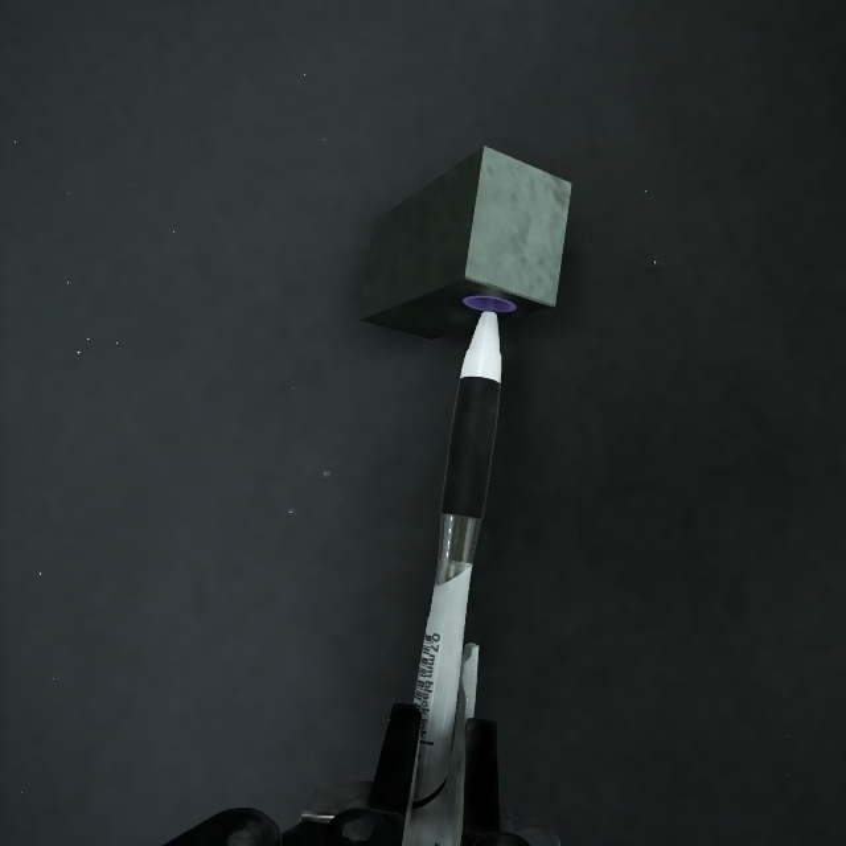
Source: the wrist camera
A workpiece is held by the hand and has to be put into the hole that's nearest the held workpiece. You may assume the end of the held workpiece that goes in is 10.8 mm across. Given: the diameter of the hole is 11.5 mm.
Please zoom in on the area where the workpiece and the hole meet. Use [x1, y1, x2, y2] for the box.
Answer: [400, 250, 600, 450]
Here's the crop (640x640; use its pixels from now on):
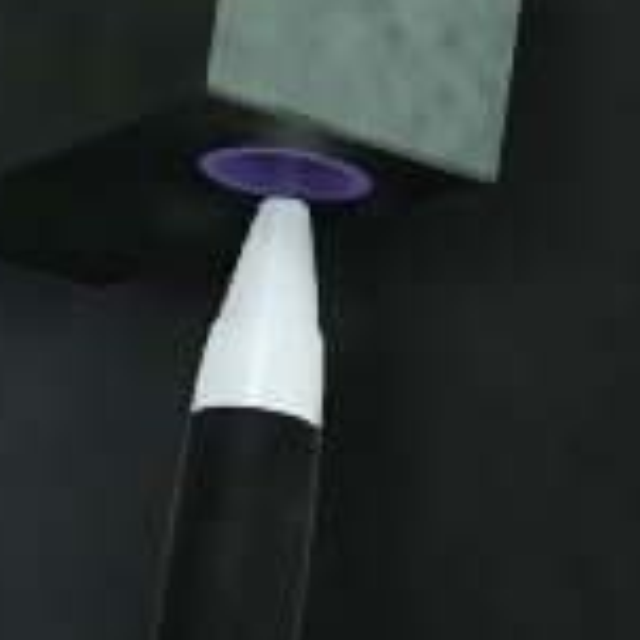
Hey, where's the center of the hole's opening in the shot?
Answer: [285, 174]
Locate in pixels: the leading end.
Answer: [285, 205]
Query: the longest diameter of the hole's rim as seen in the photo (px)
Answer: 140 px
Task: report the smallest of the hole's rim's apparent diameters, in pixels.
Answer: 39 px
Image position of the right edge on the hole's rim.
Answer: [355, 184]
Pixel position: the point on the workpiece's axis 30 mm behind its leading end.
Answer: [235, 563]
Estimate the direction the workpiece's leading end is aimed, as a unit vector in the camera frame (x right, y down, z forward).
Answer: [0.15, -0.97, 0.19]
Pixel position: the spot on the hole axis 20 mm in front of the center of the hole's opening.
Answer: [251, 411]
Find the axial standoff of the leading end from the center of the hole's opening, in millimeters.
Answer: 3.2 mm
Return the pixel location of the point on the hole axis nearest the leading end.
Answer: [279, 212]
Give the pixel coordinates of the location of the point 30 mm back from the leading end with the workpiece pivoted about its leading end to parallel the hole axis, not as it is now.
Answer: [232, 568]
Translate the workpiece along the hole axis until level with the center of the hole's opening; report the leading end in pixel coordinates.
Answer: [290, 167]
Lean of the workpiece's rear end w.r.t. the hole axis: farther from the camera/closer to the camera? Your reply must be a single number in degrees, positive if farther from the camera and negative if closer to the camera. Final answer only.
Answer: -5.4
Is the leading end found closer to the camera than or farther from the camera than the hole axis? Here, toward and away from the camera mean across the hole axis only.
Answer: closer
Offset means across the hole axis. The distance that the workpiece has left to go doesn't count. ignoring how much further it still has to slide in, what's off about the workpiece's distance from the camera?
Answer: it's too close
